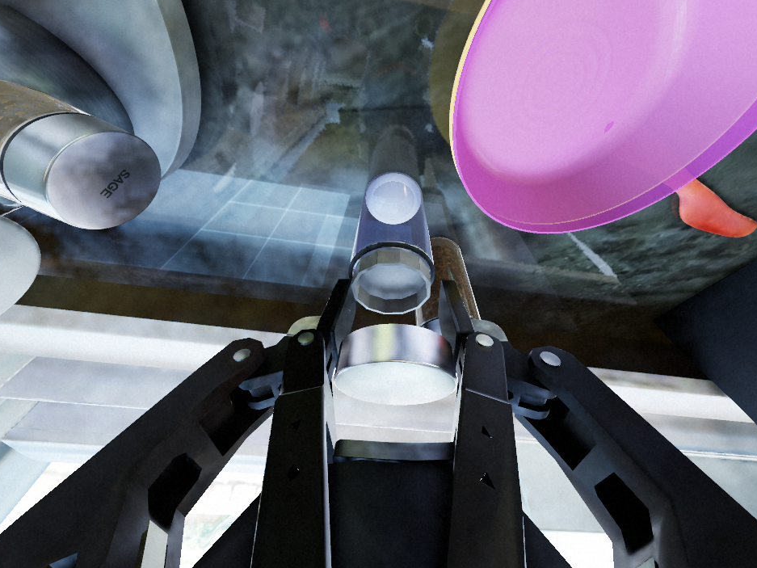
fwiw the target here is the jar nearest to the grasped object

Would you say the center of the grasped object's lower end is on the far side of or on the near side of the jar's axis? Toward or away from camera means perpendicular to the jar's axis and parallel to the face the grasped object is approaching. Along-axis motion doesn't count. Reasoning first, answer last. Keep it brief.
Leading end at x=395, y=352, jar at x=391, y=291
Gap along the axis ≈ 28.5 mm
Pushed straight on, it lands at x=395, y=295
Its miss has a component of 4.0 px to the far side
Scale that way ≈ 1.35 px/mm
Offset = 4.0 / 1.35 = 3.0 mm
Answer: Far side

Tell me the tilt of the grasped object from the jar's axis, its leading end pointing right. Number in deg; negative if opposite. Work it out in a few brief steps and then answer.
Leading end at x=395, y=352
10 mm back along its center line: x=395, y=379
If it were straight, that would be at x=395, y=379
The difference has a component of 0.3 px left
At about 2.77 px/mm, that's 0.3 / 2.77 = 0.1 mm
Its tail end leans asin(0.1 / 10) = 1° that way, so its leading end points right
Answer: 1

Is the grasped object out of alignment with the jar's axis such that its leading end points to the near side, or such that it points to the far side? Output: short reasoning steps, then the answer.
If it were straight, the grasped object would be seen about 64° from end-on
It's seen about 65° from end-on
Its tail end leans 65 - 64 = 1° to the far side, so its leading end points to the near side
Answer: Near side
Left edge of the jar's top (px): x=351, y=290
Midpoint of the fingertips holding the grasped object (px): x=396, y=292
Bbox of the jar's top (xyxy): [351, 262, 430, 314]
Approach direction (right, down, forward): [0.02, -0.67, 0.74]
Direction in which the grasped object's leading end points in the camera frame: [0.03, -0.69, 0.72]
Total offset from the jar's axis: 3.7 mm
